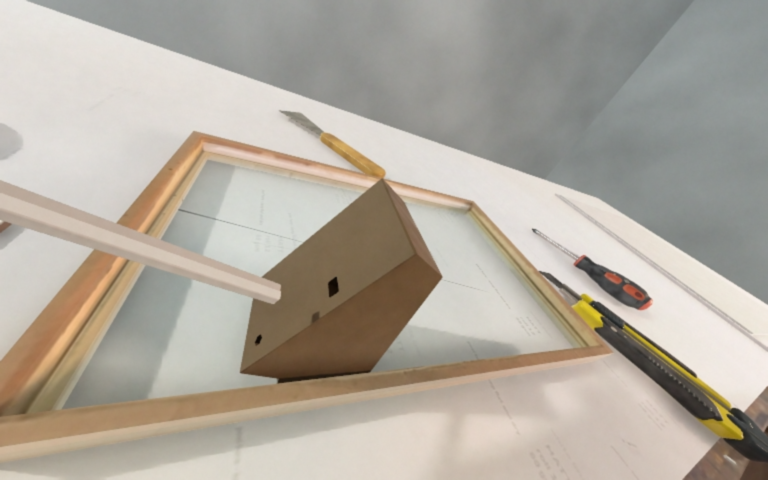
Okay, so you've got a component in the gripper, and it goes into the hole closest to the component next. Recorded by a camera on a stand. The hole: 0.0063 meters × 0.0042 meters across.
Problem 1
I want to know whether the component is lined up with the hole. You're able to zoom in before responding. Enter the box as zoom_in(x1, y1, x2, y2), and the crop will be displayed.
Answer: zoom_in(200, 220, 380, 400)
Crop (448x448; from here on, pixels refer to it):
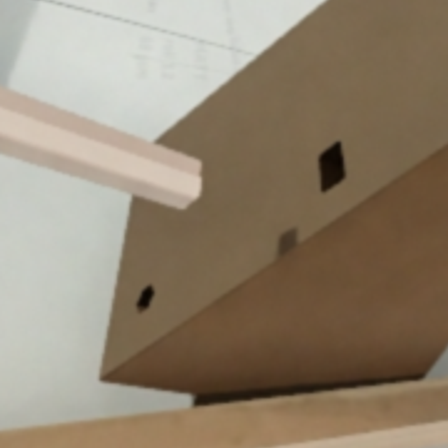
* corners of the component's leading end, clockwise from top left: (187, 172), (203, 158), (199, 198), (182, 211)

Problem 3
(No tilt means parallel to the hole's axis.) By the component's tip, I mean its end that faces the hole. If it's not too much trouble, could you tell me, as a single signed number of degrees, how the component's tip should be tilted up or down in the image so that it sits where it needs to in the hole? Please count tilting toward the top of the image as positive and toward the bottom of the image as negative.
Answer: -2.7°

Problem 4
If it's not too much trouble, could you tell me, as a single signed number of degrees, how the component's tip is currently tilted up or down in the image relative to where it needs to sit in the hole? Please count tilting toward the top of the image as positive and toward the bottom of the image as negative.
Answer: +2.7°

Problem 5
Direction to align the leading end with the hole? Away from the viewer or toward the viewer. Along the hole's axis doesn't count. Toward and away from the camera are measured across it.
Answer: toward

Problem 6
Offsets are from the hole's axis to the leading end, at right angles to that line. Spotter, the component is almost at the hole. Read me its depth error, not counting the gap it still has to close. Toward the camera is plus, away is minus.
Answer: -2.1 mm
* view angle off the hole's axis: 53.6°

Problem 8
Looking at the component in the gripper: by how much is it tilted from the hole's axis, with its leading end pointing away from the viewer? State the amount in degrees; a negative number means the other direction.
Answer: -1.7
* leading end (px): (193, 184)
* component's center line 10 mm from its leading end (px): (104, 154)
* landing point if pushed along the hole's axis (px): (291, 224)
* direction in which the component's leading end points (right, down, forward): [0.63, 0.45, 0.64]
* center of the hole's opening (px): (331, 166)
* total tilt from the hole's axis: 3.2°
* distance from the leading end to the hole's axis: 8.7 mm
